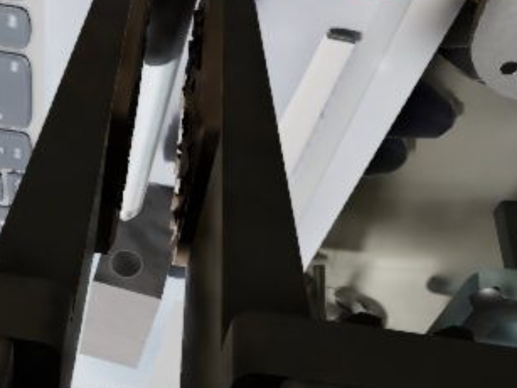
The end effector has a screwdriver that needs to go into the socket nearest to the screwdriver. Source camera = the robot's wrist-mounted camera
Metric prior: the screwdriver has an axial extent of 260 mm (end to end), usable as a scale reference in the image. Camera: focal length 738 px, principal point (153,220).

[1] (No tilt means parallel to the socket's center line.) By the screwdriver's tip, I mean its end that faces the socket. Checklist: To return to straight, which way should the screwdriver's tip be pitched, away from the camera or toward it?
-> The tip should be pitched 10.6° toward the camera.
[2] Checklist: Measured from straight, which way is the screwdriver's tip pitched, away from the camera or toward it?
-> The tip is pitched 10.6° away from the camera.
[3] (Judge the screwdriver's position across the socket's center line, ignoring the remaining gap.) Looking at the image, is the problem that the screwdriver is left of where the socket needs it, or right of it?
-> It's left of it.
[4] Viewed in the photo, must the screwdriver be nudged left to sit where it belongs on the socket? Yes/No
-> No
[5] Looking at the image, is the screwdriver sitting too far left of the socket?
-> Yes
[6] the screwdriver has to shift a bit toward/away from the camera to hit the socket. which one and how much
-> toward, 8.1 mm
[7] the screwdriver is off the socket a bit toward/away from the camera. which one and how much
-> away, 8.1 mm
